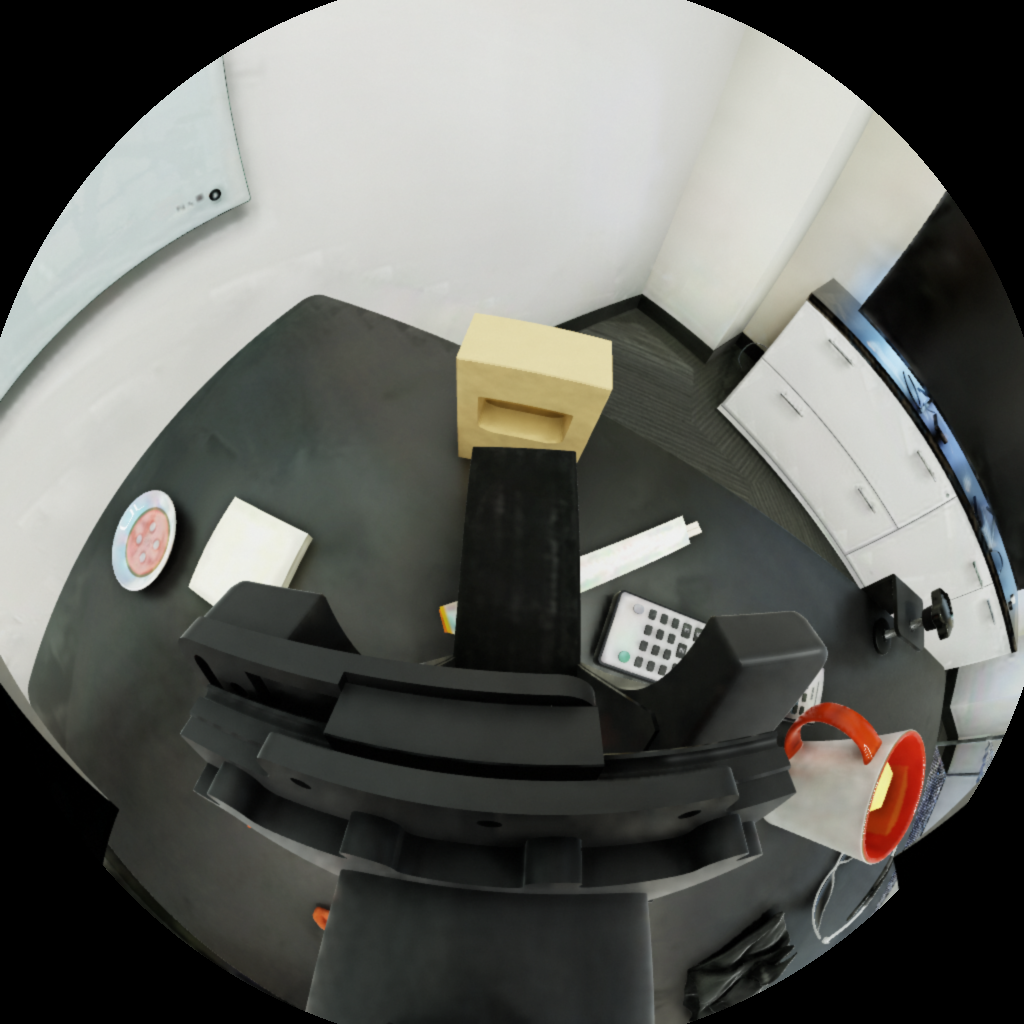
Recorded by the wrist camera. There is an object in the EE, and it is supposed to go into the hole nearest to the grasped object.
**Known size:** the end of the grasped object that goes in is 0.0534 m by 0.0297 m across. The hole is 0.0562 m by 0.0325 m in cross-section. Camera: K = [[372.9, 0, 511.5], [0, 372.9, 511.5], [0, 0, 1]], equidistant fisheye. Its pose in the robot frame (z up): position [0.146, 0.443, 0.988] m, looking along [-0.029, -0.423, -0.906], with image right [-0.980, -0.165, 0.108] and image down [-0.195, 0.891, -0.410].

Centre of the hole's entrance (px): (522, 422)
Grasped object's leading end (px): (523, 462)
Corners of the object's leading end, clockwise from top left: (472, 445), (576, 449), (569, 478), (477, 474)
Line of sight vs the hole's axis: 51.1°
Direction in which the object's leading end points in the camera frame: [0.05, -0.90, 0.43]
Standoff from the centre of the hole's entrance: 33.7 mm
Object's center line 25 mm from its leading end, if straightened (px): (516, 503)
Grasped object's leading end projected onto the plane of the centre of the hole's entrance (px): (532, 415)

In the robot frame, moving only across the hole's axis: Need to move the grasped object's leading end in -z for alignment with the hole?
Yes

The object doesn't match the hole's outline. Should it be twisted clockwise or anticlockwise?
clockwise

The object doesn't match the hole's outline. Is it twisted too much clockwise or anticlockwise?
anticlockwise

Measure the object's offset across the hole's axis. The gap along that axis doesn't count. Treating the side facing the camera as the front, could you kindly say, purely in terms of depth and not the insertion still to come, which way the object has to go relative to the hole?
Toward the back

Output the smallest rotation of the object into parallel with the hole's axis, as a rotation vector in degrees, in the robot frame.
[-1, 0, -7]

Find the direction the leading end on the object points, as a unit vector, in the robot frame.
[0.12, -0.99, -0.01]

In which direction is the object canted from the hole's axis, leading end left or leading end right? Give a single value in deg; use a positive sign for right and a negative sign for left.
-6.7

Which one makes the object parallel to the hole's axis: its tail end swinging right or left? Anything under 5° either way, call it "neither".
Left

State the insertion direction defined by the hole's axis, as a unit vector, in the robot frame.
[0.00, -1.00, 0.00]

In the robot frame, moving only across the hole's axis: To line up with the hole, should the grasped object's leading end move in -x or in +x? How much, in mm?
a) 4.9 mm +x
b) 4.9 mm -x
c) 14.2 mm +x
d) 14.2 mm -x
a
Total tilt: 6.7°
